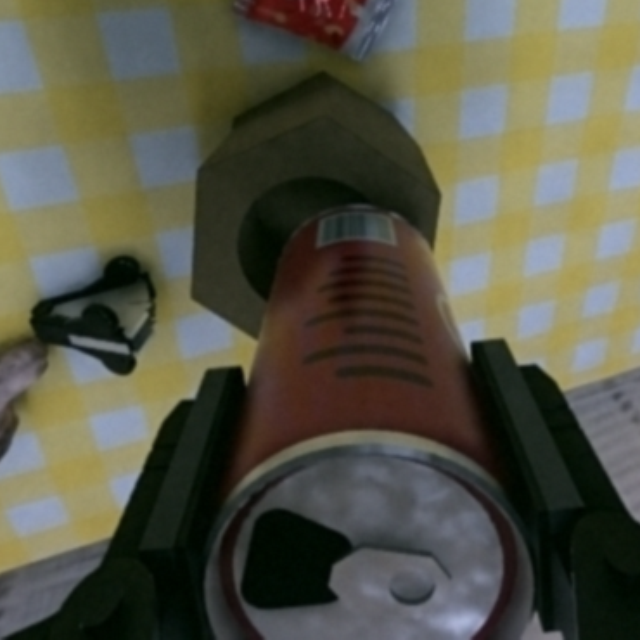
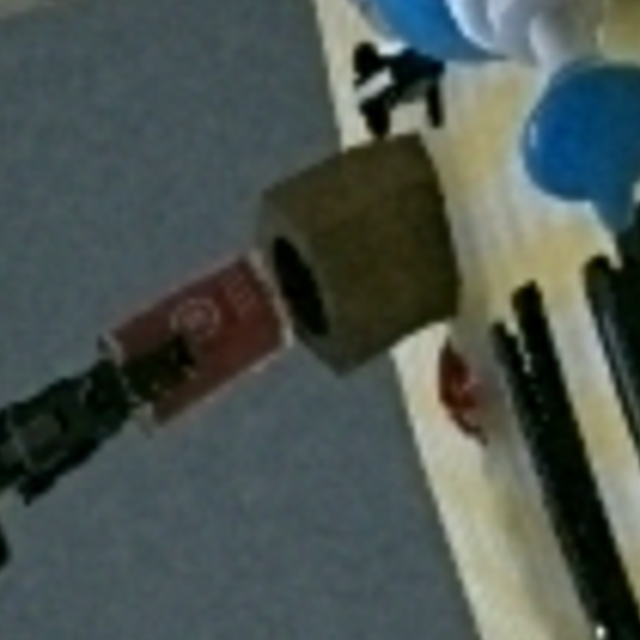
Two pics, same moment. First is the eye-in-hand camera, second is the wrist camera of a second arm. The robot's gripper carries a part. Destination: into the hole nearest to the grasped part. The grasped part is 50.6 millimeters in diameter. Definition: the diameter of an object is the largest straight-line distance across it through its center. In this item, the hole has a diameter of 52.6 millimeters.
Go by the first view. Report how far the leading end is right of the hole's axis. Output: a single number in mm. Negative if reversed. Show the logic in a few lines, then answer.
Leading end at (357, 276), hole at (312, 248)
Gap along the axis ≈ 14.3 mm
Pushed straight in, it lands at (356, 253)
Its miss has a component of 44.0 px right
Scale that way ≈ 2.89 px/mm
Offset = 44.0 / 2.89 = 15.2 mm
Answer: 15.2
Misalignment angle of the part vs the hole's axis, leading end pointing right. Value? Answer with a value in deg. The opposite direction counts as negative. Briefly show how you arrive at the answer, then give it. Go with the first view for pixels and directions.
Leading end at (357, 276)
50 mm back along its center line: (361, 402)
If it were straight, that would be at (359, 405)
The difference has a component of 2.3 px right
At about 4.58 px/mm, that's 2.3 / 4.58 = 0.5 mm
Its tail end leans asin(0.5 / 50) = 1° that way, so its leading end points left
Answer: -1
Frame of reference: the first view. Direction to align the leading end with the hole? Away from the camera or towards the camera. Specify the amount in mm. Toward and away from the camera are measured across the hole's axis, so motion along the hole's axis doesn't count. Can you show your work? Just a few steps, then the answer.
The first view: leading end at (357, 276), hole at (312, 248)
The second view: leading end at (265, 300), hole at (299, 287)
Let g be the gap along the axis, d the offset away from the first view's camera, and s the offset to the right in the first view
s ≈ 15.2 mm
In the first view it looks 6.3 mm out along the axis: 0.48 g + 0.87 d - 0.08 s = 6.3
In the second view it looks 18.3 mm out along the axis: 0.95 g - 0.04 d + 0.32 s = 18.3
Solving: g = 14.2 mm, d = 0.8 mm
Answer: Towards, 0.8 mm
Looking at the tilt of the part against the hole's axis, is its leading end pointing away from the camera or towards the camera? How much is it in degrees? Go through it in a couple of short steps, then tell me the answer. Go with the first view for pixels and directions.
If it were straight, the part would be seen about 32° from end-on
It's seen about 31° from end-on
Its tail end leans 32 - 31 = 1° towards the camera, so its leading end points away from the camera
Answer: Away, 1°
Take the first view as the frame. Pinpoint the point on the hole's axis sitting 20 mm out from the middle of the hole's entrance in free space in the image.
(307, 281)
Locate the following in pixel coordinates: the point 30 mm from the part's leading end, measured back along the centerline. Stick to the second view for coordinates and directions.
(216, 329)
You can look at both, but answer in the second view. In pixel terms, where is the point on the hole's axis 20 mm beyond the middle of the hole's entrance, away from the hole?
(266, 306)
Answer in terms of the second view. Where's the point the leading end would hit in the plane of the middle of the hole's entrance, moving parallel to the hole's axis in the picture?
(288, 287)
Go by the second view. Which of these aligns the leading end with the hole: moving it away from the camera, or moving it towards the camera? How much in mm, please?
Towards, 15.0 mm
